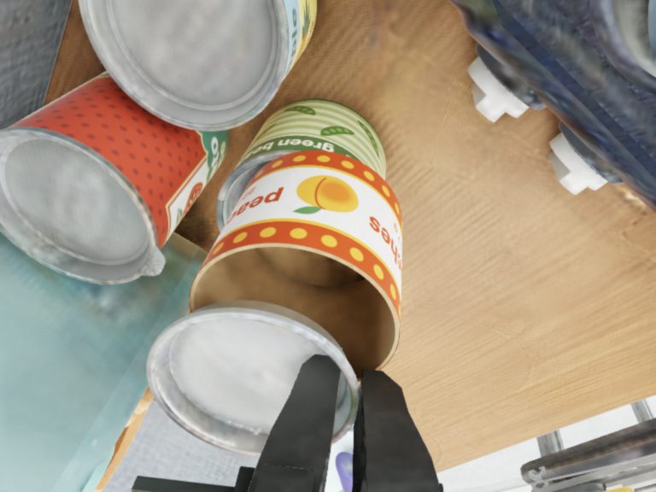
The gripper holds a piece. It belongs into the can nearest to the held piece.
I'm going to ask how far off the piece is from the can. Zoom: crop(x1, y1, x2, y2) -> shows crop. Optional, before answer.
crop(40, 92, 440, 492)
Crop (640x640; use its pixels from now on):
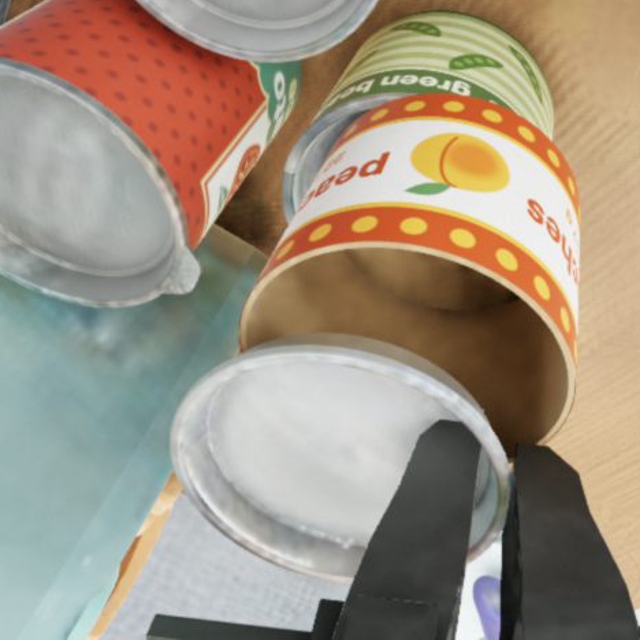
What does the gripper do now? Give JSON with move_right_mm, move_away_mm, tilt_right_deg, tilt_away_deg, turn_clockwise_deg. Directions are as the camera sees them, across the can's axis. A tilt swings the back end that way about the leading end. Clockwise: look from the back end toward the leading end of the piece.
{"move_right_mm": 6.1, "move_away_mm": -19.5, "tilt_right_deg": -1, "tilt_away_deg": 7, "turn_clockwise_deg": 0}
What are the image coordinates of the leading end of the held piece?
(350, 447)
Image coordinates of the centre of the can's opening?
(404, 373)
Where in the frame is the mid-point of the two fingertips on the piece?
(492, 473)
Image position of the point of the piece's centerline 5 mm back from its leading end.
(344, 467)
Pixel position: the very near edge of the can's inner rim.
(443, 255)
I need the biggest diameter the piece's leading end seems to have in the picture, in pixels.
298 px
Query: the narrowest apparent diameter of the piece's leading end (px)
200 px
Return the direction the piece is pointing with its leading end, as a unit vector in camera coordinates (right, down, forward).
[0.10, -0.53, 0.84]
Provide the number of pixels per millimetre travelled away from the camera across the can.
3.3
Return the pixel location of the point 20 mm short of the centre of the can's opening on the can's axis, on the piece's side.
(380, 463)
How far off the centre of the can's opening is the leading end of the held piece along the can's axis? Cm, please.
0.6 cm
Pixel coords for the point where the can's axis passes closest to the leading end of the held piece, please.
(397, 399)
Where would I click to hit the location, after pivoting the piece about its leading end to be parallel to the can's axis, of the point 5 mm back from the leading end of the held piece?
(343, 468)
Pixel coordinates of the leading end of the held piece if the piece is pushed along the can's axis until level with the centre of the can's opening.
(358, 421)
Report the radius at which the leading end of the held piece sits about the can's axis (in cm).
2.0 cm
